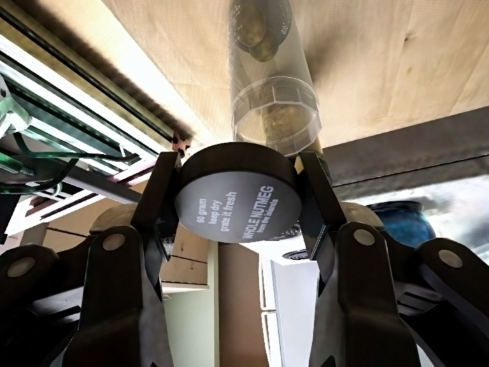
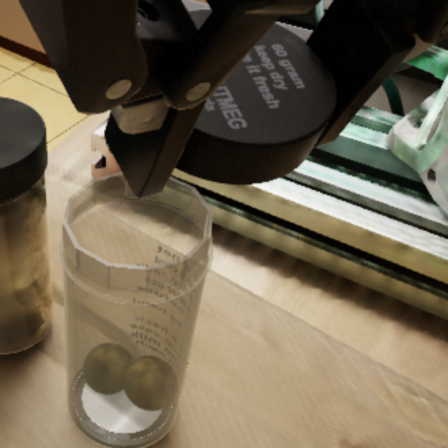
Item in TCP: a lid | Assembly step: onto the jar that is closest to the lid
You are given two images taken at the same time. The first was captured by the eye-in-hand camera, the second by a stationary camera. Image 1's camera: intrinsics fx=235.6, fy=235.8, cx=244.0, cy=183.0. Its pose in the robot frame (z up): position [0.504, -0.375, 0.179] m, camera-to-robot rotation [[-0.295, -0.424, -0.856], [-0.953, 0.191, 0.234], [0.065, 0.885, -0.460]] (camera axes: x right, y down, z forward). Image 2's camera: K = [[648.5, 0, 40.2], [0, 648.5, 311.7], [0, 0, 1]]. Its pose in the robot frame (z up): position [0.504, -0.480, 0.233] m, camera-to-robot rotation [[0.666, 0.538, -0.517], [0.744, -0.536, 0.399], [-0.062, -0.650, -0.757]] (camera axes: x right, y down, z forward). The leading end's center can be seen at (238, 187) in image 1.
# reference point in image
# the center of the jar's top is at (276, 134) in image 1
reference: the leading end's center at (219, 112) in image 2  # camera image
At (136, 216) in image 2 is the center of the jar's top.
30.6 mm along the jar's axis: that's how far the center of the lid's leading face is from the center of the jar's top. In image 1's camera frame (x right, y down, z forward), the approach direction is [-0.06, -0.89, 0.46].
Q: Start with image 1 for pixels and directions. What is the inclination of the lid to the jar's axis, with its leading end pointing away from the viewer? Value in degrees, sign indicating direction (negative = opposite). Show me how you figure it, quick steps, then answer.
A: Leading end at (238, 187)
10 mm back along its center line: (238, 207)
If it were straight, that would be at (240, 210)
The difference has a component of 2.2 px toward the viewer
At about 0.95 px/mm, that's 2.2 / 0.95 = 2.3 mm
Its tail end leans asin(2.3 / 10) = 13° that way, so its leading end points away from the viewer
Answer: 13
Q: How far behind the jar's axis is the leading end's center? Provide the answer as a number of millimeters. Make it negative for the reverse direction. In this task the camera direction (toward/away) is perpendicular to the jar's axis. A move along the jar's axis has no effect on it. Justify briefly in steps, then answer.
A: Image 1: leading end at (238, 187), jar at (276, 134)
Image 2: leading end at (219, 112), jar at (136, 216)
Let g be the gap along the axis, d the offset away from image 1's camera, and s the offset to the right in image 1
s ≈ -20.1 mm
In image 1 it looks 18.8 mm out along the axis: 0.79 g + 0.61 d + 0.06 s = 18.8
In image 2 it looks 19.7 mm across the axis (right is positive): -0.63 d - 0.77 s = 19.7
Solving: g = 30.5 mm, d = -6.7 mm
Answer: -6.7
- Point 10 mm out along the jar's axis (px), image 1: (279, 151)
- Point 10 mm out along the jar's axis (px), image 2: (138, 190)
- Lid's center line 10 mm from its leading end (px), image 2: (231, 82)
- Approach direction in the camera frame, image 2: [0.06, 0.65, 0.76]
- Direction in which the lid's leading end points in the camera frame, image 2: [-0.08, 0.50, 0.86]
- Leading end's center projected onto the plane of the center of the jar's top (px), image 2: (204, 202)
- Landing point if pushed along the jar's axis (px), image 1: (235, 131)
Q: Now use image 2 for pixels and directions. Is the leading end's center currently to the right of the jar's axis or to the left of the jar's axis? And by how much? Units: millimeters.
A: Right, 19.2 mm
